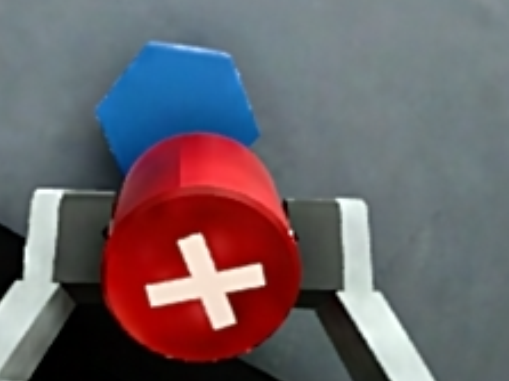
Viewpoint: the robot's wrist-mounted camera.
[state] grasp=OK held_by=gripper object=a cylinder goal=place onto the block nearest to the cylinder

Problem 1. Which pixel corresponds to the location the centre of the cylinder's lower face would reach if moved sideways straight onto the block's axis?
[178, 124]

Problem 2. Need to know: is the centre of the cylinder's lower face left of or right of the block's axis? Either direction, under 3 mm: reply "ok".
Right

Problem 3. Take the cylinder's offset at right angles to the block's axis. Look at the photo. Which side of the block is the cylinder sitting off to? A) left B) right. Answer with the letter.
B

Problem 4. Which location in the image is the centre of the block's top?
[178, 122]

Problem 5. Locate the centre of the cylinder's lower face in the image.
[198, 208]

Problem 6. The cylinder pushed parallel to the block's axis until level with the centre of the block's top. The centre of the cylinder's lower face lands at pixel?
[197, 203]

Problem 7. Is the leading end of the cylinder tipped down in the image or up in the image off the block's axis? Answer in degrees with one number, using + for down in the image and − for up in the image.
-5

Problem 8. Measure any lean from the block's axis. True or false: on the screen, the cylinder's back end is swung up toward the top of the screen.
False

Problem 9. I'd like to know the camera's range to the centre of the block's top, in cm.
12.1 cm

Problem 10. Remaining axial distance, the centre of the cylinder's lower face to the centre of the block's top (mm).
Hard to tell when looking along the axis: roughly 0 to 6 mm. A look from the side would help.

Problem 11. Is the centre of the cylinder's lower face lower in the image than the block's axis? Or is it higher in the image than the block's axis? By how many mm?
Lower, 17 mm

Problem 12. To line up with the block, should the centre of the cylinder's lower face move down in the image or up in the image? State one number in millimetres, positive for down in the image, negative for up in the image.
-17
